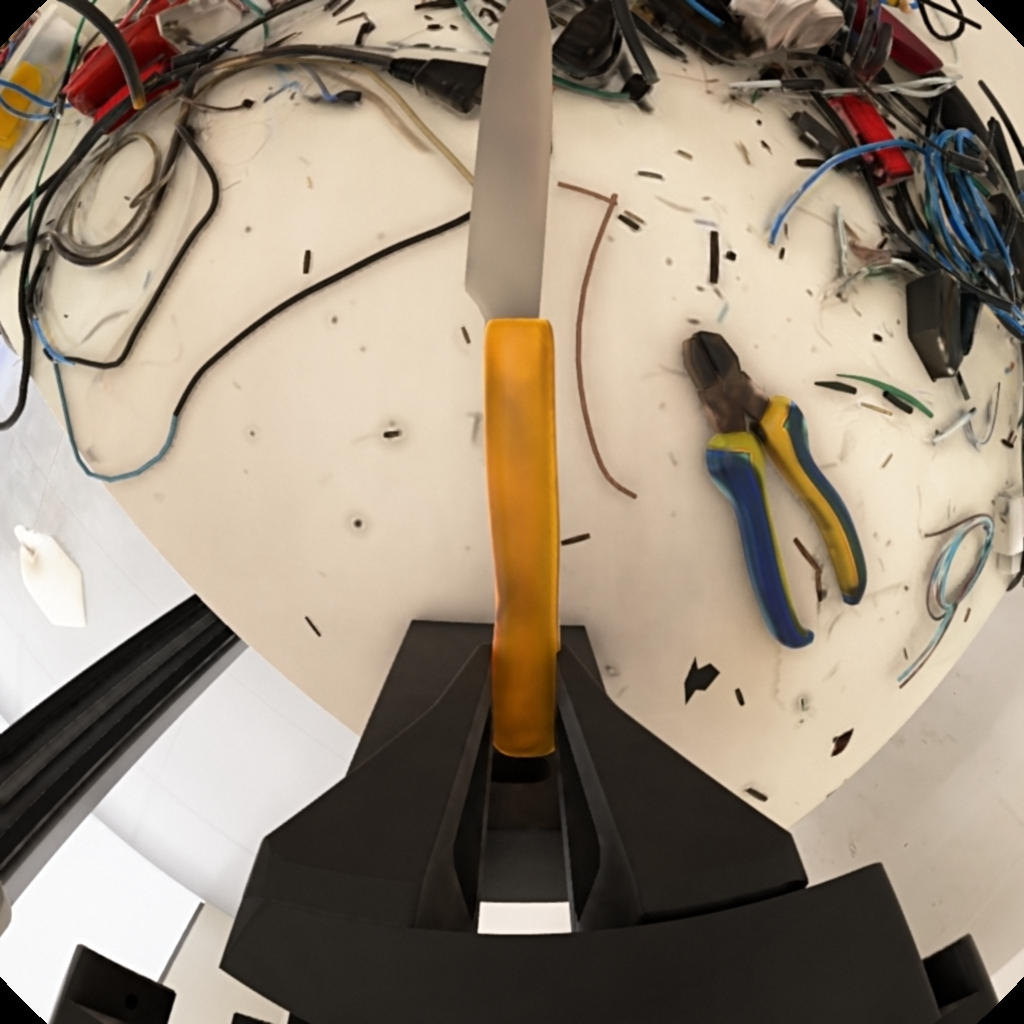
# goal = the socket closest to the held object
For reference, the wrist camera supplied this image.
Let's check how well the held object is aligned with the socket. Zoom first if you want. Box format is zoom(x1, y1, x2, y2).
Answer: zoom(300, 490, 690, 880)
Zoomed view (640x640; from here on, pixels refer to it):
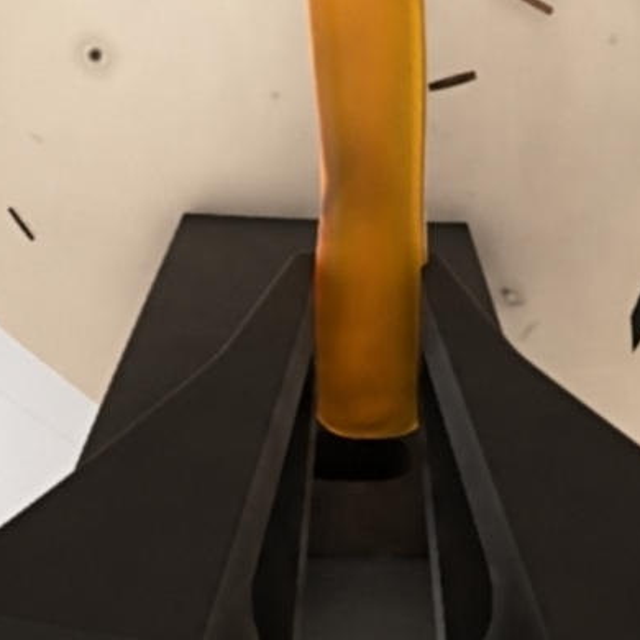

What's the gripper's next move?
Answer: Tilt the held object's back end 3° right, pivoting on its leading end. Shift the held object 3.1 mm left and 2.1 mm towards the camera. Then slide it straight in.
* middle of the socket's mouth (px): (349, 455)
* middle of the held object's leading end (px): (370, 426)
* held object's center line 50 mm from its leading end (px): (368, 135)
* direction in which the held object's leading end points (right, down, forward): [0.02, 0.97, 0.22]

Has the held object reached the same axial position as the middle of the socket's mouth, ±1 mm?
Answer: no
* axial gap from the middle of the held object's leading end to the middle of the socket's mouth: 4.8 mm
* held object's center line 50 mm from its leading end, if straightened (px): (389, 135)
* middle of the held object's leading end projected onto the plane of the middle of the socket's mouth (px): (369, 448)
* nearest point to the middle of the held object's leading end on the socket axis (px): (350, 434)
